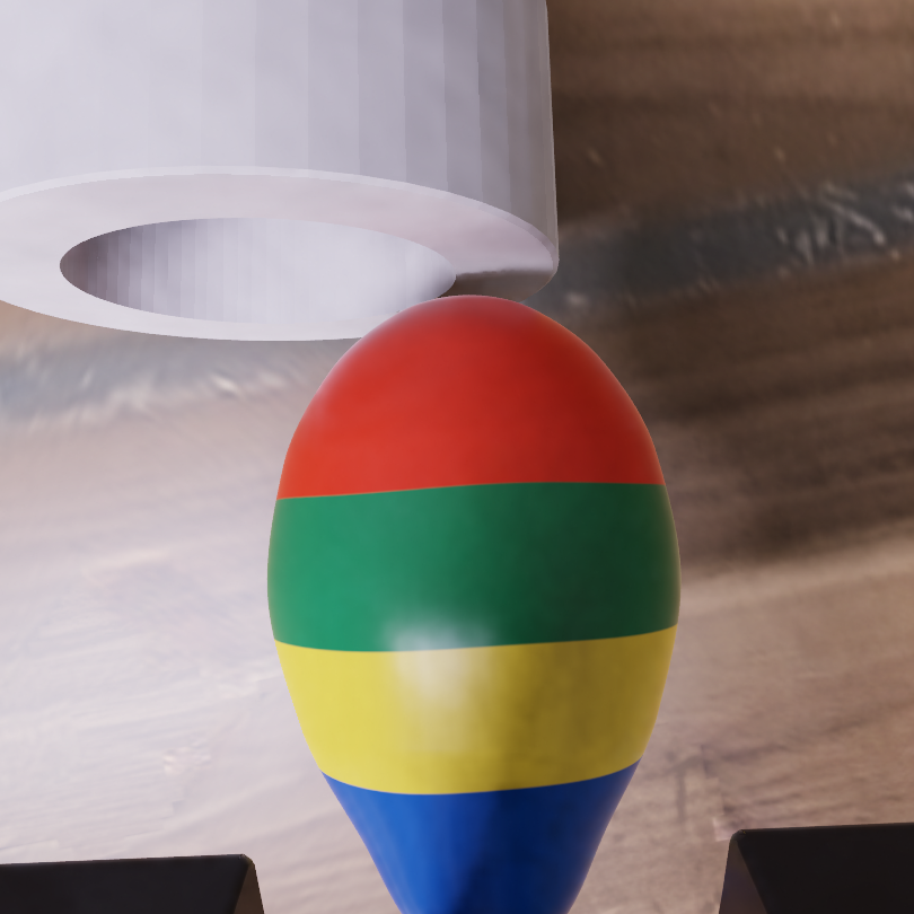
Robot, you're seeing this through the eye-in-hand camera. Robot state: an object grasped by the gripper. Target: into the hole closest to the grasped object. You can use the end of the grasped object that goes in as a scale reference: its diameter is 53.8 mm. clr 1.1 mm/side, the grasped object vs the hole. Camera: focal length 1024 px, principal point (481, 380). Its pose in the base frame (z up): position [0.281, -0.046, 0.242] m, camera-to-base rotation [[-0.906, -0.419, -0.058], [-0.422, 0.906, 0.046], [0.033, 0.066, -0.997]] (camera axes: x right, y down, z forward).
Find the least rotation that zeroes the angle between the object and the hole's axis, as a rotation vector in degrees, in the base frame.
[0, 0, -1]
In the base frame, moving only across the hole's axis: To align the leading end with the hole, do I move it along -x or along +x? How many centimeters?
+x, 2.60 cm
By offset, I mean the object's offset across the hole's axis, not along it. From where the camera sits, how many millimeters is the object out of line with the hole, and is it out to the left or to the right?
28.9 mm, to the right
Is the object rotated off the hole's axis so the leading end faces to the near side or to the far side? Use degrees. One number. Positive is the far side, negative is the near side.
0
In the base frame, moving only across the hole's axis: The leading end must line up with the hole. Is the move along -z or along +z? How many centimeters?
-z, 0.01 cm
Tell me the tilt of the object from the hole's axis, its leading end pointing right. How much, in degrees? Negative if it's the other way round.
-1
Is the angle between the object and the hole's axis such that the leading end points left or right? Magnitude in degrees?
left, 1 degree
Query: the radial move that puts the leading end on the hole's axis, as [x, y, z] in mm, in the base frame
[26.0, 13.0, -0.1]
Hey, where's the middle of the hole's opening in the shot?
(265, 280)
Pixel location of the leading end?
(463, 299)
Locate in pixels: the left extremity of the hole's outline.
(67, 280)
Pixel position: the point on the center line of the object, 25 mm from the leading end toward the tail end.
(470, 468)
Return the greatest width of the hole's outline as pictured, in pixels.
395 px
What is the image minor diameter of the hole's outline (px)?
105 px
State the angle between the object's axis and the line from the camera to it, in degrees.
76 degrees
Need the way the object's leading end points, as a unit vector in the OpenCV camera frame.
[-0.04, -0.98, 0.17]
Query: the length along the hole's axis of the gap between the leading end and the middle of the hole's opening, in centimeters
0.37 cm
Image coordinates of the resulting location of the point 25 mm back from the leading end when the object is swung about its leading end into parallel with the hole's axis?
(468, 469)
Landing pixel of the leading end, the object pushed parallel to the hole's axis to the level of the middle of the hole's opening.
(462, 275)
